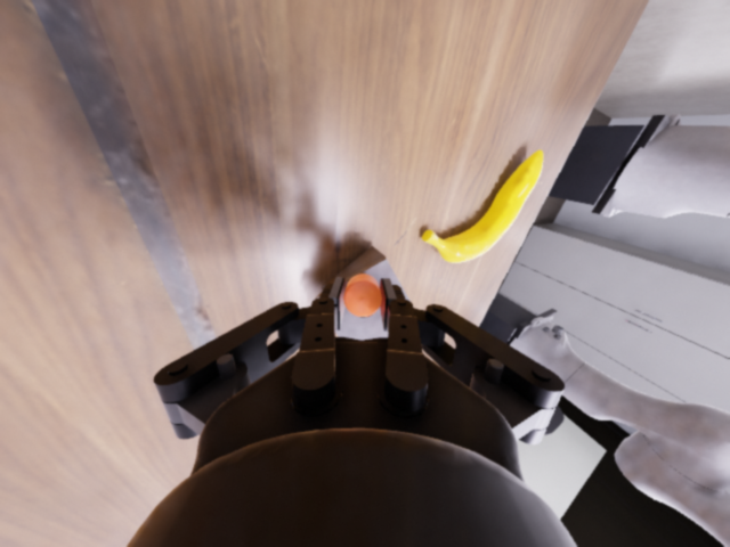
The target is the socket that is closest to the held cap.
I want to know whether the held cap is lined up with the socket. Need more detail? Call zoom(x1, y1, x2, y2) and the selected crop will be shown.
zoom(300, 220, 420, 340)
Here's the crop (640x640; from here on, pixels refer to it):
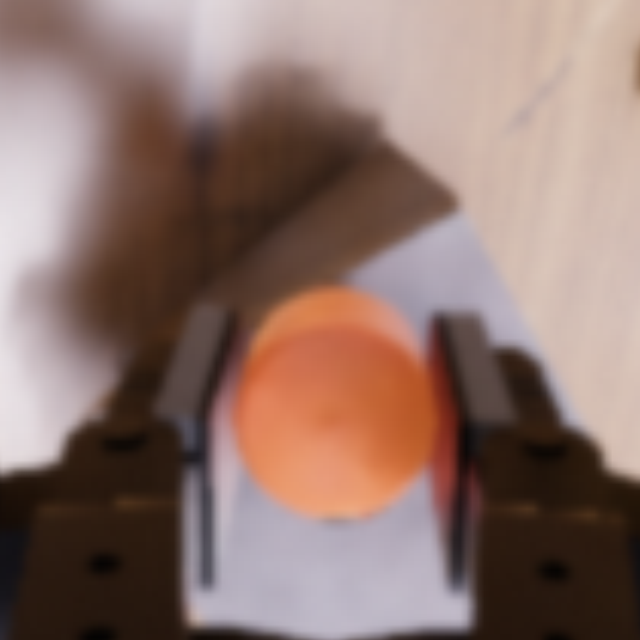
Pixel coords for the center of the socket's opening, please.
(336,437)
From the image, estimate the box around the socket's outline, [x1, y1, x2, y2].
[247, 349, 425, 522]
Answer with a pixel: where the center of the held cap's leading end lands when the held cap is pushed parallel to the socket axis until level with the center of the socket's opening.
(340,364)
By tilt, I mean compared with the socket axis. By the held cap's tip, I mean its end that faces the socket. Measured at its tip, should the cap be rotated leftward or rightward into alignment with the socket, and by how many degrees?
Rightward, 3°
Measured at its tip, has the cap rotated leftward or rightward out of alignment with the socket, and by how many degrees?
Leftward, 3°
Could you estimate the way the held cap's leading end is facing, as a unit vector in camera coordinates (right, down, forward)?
[0.00, -0.16, 0.99]
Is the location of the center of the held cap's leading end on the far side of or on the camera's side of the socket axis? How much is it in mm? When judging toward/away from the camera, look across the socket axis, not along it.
camera's side, 12 mm
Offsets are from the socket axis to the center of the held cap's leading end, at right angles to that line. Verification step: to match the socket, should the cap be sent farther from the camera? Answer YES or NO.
YES
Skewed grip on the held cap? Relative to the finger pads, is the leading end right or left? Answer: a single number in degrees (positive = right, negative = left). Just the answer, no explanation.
0
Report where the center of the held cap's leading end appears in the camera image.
(336,377)
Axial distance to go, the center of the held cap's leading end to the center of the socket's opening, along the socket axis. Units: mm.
Hard to tell at this size: about 3 to 23 mm. A closer look would settle it.
